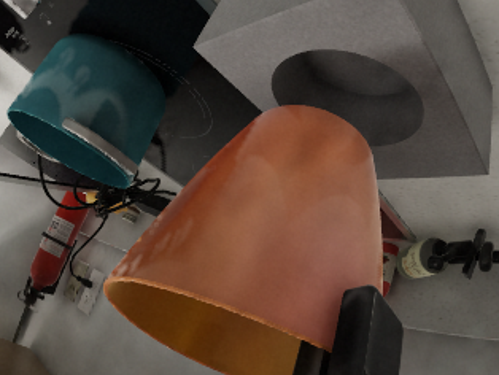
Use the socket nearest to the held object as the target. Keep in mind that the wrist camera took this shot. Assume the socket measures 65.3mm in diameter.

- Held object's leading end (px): (308, 155)
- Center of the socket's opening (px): (345, 104)
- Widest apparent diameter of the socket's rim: 157 px
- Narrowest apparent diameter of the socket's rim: 90 px
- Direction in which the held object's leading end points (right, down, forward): [0.32, -0.65, 0.68]

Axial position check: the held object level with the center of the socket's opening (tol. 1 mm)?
No
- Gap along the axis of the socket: 27.5 mm
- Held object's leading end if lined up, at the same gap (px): (329, 162)
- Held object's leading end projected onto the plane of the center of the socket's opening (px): (327, 98)

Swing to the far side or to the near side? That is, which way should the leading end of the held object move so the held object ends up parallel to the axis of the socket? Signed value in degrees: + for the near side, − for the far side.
17

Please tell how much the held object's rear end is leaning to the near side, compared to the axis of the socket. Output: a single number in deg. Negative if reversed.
17
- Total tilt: 17°
